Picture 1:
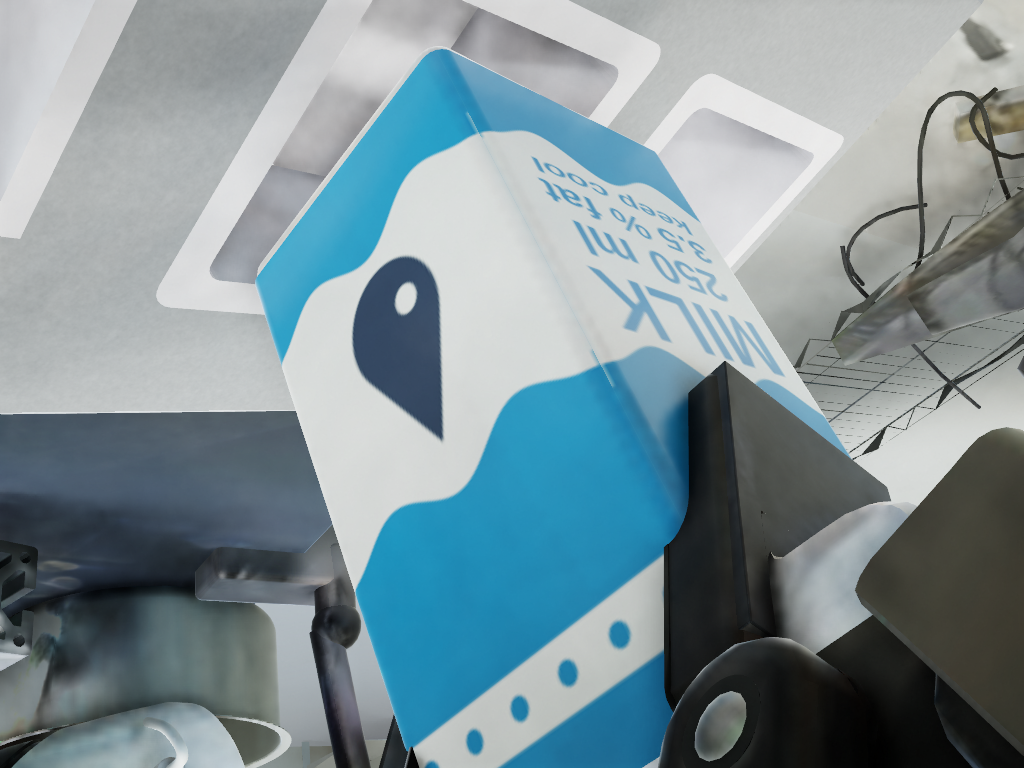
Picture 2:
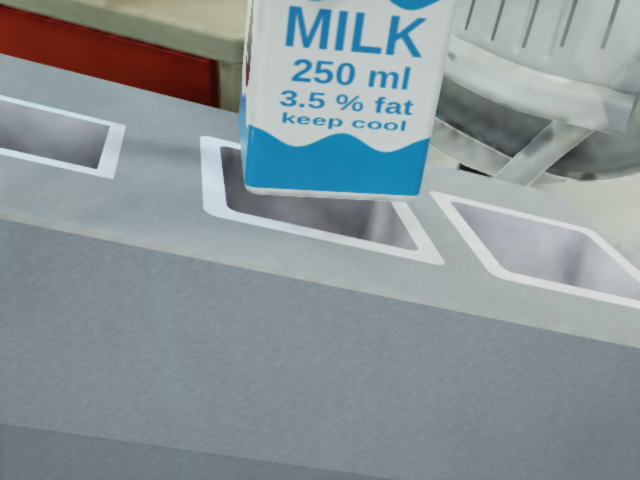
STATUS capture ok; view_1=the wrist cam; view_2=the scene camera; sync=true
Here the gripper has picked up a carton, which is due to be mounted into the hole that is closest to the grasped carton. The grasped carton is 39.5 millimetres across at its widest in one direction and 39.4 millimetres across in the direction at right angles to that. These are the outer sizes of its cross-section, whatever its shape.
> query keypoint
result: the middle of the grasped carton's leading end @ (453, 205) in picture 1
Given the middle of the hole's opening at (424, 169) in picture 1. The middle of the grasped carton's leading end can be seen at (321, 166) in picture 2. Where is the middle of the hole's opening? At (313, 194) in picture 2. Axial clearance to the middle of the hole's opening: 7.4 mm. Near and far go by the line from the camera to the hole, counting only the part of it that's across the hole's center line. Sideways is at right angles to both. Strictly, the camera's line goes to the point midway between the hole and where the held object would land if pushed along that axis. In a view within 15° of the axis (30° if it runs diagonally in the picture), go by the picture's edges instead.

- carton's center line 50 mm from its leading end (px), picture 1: (612, 536)
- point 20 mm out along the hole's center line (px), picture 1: (504, 274)
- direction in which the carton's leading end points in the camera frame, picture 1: [-0.36, -0.77, 0.53]
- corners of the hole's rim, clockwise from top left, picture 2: (219, 144), (378, 182), (421, 252), (227, 209)
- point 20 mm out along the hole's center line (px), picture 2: (337, 117)
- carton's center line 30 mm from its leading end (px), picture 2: (338, 42)
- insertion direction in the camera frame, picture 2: [-0.29, 0.89, 0.36]
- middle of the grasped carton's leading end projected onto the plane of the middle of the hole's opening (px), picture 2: (312, 194)
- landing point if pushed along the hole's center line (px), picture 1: (424, 168)
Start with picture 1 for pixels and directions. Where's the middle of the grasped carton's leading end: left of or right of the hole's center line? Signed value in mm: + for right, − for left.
+0.1
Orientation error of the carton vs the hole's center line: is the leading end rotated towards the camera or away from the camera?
away
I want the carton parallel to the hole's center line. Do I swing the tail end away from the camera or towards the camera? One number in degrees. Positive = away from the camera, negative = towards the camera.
+7
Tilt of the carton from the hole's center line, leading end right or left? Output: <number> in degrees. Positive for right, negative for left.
+9
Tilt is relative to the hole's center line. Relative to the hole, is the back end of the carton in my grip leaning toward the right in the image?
No
